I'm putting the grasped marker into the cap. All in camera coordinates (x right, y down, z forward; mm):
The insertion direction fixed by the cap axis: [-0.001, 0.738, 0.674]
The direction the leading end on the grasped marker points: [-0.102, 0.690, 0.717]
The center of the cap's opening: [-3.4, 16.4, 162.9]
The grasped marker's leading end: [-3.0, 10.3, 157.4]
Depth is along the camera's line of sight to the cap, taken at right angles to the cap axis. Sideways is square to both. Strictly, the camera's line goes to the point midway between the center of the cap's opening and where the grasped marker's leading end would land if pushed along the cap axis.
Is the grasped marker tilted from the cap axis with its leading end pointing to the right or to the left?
left
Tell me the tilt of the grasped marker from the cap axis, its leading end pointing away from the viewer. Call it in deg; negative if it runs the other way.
4
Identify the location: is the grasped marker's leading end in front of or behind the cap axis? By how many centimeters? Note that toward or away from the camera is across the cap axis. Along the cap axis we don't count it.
0.00 cm
